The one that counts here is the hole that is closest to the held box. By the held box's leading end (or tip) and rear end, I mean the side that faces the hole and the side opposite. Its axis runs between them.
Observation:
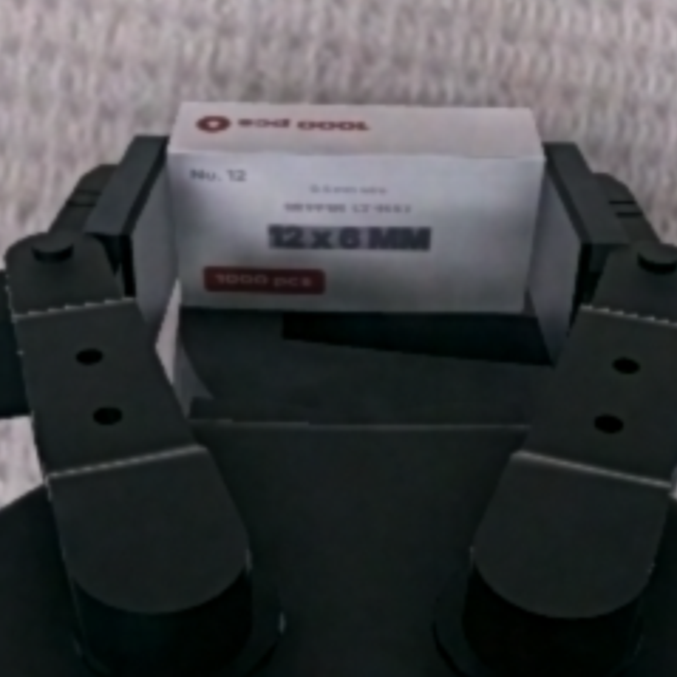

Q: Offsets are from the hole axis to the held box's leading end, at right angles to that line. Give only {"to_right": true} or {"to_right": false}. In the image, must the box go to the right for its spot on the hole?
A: {"to_right": true}

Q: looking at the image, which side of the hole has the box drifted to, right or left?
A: left

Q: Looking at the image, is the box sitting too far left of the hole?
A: Yes

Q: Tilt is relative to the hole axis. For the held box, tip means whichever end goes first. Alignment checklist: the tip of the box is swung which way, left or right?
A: right

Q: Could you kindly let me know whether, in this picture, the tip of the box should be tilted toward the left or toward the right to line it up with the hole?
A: The tip should be tilted toward the left.

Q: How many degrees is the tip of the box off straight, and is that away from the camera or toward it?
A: 12°, away from the camera

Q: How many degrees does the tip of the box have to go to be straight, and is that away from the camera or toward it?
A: 12°, toward the camera

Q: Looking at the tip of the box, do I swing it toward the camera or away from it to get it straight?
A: Toward
